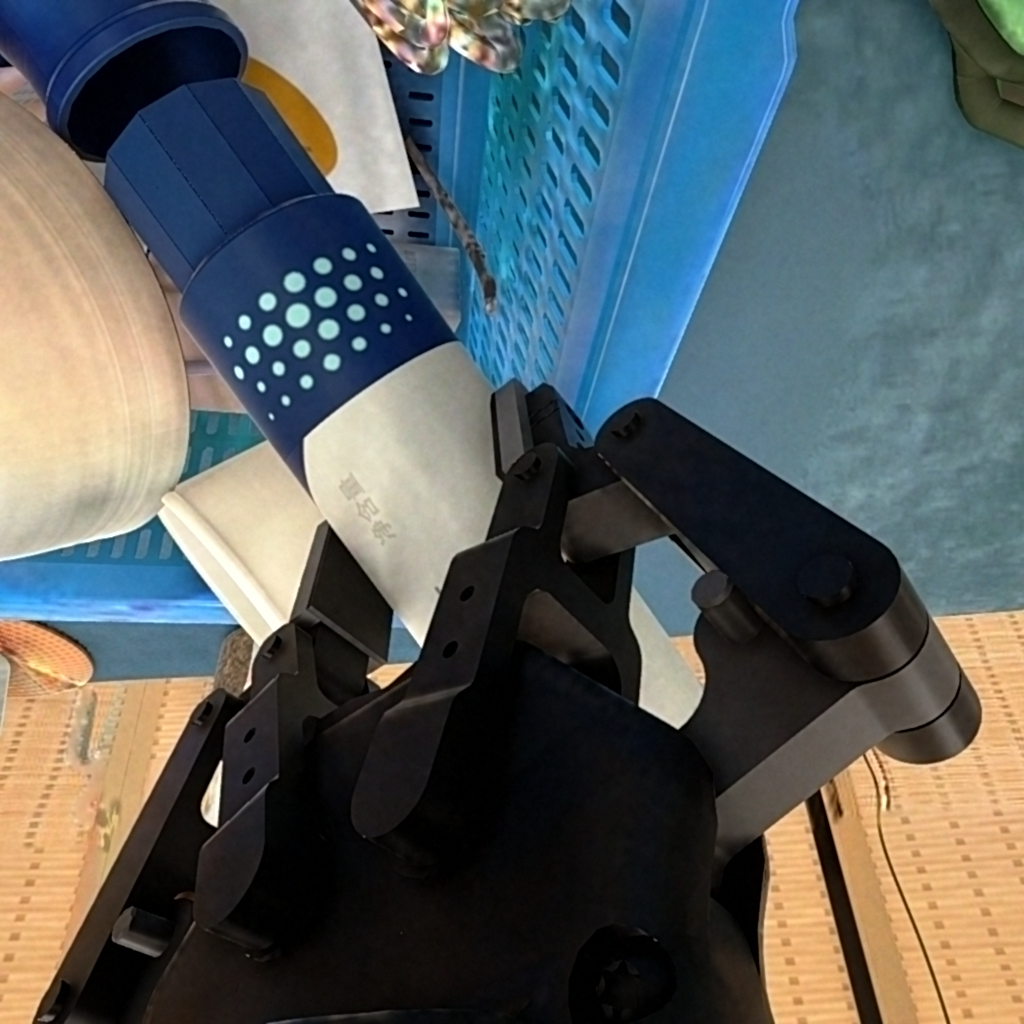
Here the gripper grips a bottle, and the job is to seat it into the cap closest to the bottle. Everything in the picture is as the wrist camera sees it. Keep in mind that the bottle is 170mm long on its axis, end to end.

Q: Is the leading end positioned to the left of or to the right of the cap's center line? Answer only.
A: left
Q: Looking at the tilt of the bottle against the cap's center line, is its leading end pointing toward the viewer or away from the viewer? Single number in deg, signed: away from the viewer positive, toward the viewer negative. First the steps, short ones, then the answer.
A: If it were straight, the bottle would be seen about 68° from end-on
It's seen about 60° from end-on
Its rear end leans 68 - 60 = 8° toward the viewer, so its leading end points away from the viewer
=> +8
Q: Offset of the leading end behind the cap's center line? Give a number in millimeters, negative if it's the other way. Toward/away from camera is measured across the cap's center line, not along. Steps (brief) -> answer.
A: Leading end at (192, 151), cap at (158, 97)
Gap along the axis ≈ 15.4 mm
Pushed straight in, it lands at (146, 86)
Its miss has a component of 15.1 px toward the viewer
Scale that way ≈ 2.45 px/mm
Offset = 15.1 / 2.45 = 6.2 mm
=> -6.2
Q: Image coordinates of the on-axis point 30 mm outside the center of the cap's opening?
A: (242, 215)
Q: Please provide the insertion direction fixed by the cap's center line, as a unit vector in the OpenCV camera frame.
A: [-0.55, -0.81, -0.22]
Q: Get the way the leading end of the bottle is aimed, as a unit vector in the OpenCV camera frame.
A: [-0.58, -0.81, -0.08]
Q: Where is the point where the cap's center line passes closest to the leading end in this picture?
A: (202, 159)
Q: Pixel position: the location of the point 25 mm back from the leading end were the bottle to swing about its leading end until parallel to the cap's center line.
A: (262, 250)
